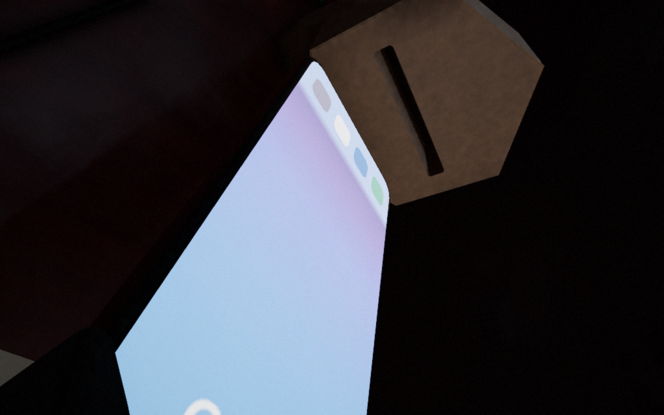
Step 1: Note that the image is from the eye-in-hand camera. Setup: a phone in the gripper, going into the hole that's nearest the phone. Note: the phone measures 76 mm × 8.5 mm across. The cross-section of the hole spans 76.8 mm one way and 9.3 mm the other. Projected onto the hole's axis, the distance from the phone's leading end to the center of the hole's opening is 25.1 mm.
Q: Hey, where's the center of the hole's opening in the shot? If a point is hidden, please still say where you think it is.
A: (412, 118)

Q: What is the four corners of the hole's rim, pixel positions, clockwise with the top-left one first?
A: (372, 53), (391, 43), (445, 171), (428, 177)

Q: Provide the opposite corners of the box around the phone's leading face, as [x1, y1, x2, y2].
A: [302, 58, 388, 189]

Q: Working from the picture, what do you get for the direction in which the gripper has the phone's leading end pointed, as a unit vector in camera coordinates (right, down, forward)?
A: [0.18, -0.63, 0.75]

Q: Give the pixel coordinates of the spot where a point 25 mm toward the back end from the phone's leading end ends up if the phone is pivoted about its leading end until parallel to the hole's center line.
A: (343, 163)

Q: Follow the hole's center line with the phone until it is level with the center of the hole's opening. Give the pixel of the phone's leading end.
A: (353, 105)

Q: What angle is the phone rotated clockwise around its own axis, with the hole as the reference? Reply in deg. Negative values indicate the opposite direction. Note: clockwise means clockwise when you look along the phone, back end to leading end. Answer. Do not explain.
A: -2

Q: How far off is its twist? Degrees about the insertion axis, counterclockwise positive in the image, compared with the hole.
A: +2

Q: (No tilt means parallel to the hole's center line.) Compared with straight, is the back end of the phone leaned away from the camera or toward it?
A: Toward the camera

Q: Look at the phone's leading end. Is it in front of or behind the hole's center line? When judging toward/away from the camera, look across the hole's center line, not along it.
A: in front
